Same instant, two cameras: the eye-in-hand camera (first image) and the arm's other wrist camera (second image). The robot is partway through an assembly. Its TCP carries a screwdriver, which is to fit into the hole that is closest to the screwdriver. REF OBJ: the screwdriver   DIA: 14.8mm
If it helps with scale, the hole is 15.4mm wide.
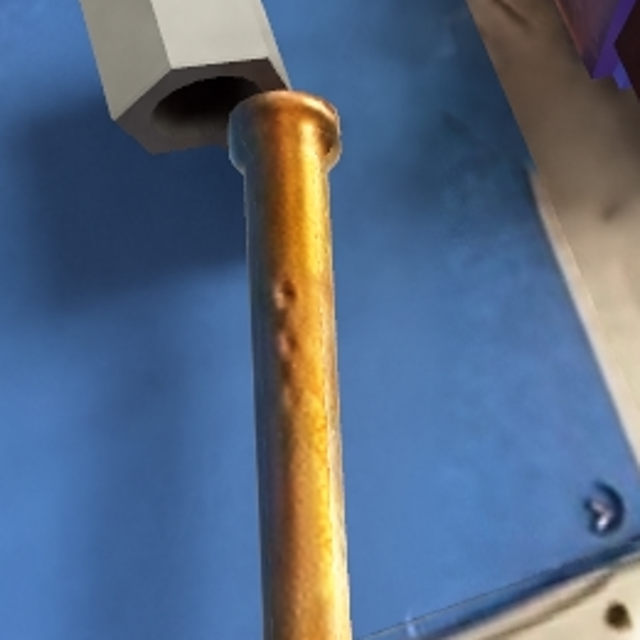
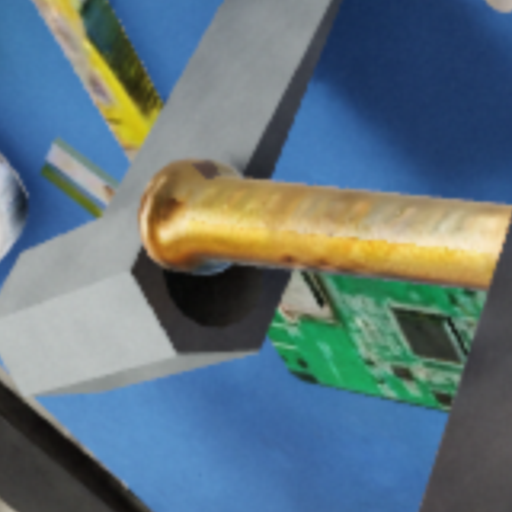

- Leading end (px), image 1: [283, 113]
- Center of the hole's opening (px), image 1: [206, 108]
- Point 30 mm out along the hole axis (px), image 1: [269, 311]
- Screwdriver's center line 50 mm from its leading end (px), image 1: [299, 487]
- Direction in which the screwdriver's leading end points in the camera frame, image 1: [-0.06, -0.89, 0.46]
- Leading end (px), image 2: [180, 214]
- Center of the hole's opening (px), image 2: [214, 270]
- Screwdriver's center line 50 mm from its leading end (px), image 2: [437, 242]
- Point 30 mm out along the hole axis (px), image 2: [335, 229]
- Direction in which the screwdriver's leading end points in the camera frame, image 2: [-0.71, 0.05, 0.71]
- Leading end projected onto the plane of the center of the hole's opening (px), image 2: [166, 219]
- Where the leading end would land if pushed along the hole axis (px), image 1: [275, 89]
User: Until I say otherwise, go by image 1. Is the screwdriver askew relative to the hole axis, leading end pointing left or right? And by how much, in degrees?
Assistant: Right, 14°
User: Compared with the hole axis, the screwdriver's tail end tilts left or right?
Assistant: Left
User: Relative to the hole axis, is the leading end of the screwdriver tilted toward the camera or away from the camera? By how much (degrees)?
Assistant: Away, 7°
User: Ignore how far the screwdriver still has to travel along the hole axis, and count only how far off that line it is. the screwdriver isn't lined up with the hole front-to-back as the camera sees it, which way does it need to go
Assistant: forward, toward the camera
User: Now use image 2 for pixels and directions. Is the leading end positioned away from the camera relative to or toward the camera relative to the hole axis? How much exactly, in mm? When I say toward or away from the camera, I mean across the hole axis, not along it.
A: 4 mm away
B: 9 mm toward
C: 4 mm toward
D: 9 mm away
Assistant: C
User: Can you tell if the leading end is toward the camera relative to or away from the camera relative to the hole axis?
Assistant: Toward
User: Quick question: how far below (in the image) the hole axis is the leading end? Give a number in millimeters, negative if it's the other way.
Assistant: -9
